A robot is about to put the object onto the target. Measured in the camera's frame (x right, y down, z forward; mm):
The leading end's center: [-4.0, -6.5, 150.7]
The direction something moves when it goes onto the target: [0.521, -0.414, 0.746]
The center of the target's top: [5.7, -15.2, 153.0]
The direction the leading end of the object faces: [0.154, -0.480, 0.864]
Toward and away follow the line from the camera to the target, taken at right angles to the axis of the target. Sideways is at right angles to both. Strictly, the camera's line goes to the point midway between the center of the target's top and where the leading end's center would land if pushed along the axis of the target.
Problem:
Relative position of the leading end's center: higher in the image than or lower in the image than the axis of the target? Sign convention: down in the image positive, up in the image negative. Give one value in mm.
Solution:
1.5
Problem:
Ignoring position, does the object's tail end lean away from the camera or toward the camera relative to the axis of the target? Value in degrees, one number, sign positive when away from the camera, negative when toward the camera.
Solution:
-17
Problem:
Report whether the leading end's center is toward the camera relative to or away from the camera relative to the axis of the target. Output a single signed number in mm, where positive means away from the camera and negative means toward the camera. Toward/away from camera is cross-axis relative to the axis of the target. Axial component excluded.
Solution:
8.1
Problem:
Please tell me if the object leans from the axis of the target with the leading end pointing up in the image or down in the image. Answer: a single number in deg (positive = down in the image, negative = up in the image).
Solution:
-15
